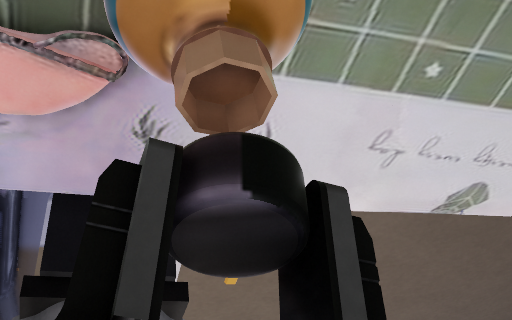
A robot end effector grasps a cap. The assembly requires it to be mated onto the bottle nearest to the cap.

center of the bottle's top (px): (226, 100)
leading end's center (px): (234, 176)
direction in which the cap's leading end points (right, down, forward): [-0.03, -0.72, 0.69]
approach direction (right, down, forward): [-0.14, -0.71, 0.69]
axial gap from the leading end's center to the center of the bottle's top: 20 mm
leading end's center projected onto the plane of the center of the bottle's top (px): (225, 117)
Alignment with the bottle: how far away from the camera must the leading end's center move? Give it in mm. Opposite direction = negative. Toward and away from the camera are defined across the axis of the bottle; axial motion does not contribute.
-5
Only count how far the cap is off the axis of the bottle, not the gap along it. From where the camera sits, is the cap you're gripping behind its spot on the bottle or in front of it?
Behind
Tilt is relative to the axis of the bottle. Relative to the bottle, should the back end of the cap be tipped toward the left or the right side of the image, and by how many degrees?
Toward the right side, 6.3 degrees
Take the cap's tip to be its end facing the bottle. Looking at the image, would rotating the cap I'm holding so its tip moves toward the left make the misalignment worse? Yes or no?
No
